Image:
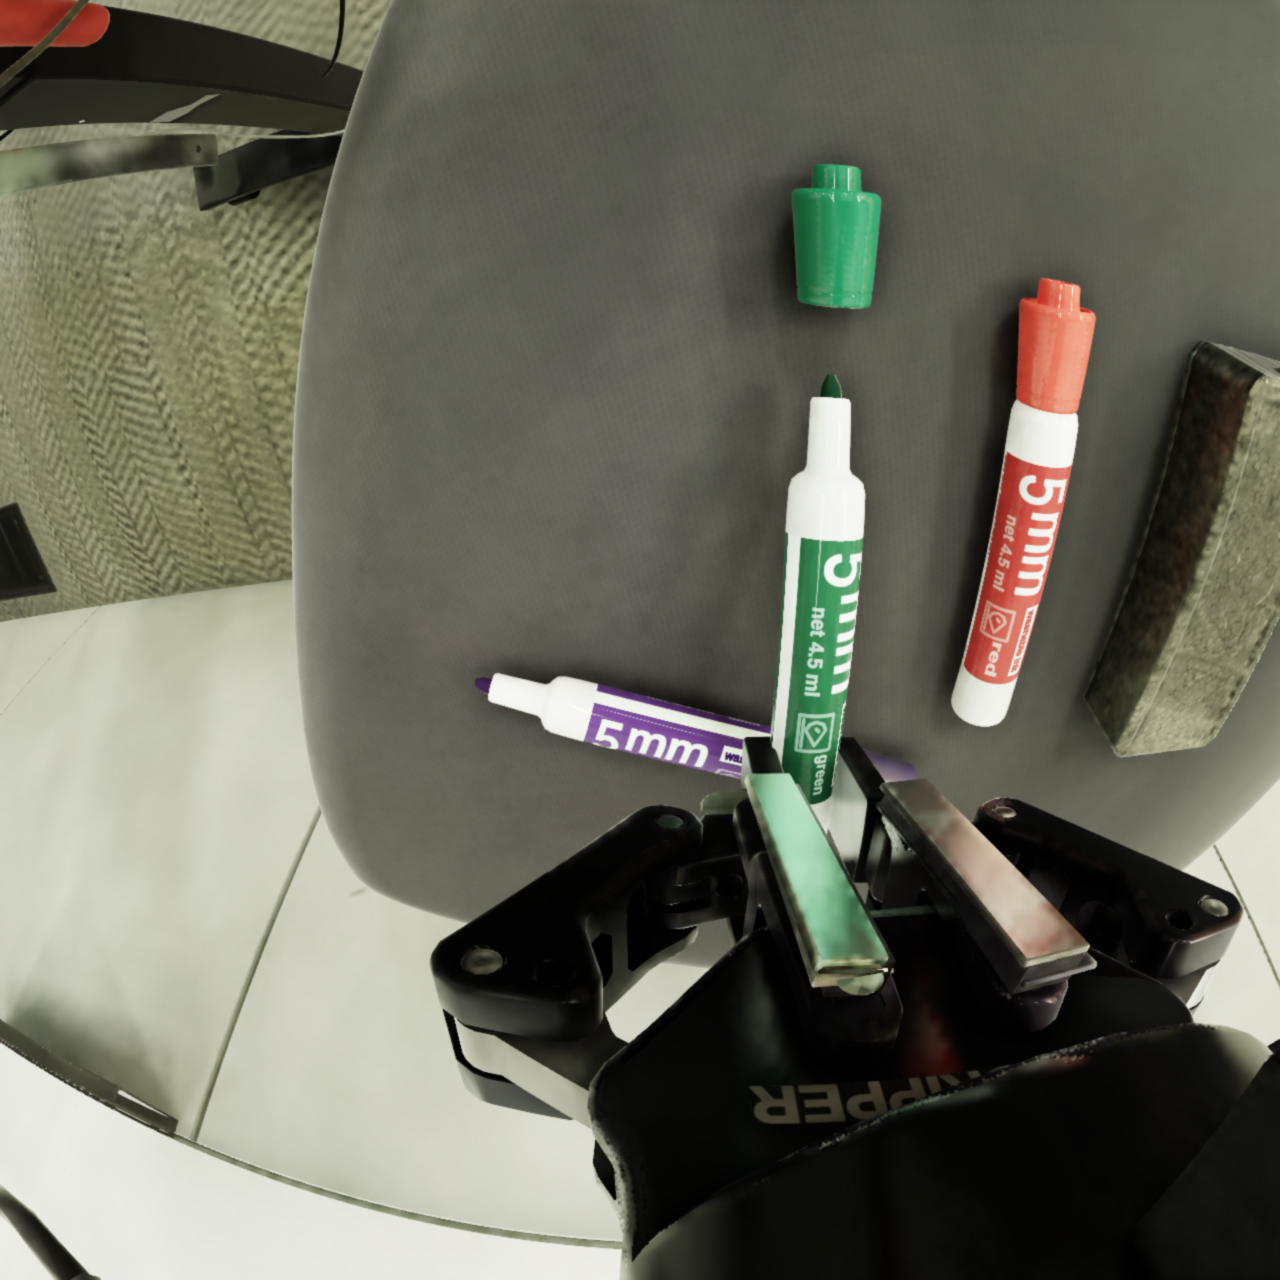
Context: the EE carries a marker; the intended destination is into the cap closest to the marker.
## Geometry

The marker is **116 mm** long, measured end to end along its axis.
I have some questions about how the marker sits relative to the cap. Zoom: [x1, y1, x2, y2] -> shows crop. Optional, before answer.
[670, 250, 950, 530]
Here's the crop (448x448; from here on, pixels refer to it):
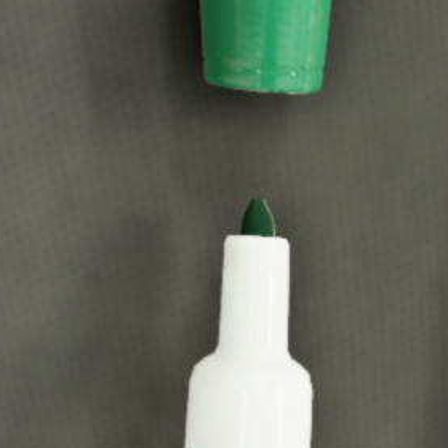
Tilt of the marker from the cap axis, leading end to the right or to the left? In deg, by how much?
Left, 2°
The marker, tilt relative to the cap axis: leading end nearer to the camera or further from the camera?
Further
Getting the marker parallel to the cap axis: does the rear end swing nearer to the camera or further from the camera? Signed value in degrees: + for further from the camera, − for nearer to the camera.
16
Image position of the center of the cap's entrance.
[262, 85]
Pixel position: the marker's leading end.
[258, 199]
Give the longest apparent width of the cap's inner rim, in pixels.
103 px
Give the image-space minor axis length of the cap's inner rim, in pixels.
12 px
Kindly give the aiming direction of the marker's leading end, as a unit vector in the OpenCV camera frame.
[0.00, -0.94, -0.34]
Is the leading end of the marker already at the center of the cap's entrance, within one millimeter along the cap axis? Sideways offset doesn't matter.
No
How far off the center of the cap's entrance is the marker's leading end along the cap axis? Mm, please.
15.6 mm
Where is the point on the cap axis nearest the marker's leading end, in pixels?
[257, 196]
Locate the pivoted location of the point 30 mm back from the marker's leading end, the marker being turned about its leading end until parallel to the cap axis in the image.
[243, 400]
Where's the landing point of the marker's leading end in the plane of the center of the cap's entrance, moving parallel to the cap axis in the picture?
[263, 87]
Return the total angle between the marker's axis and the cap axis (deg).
16°
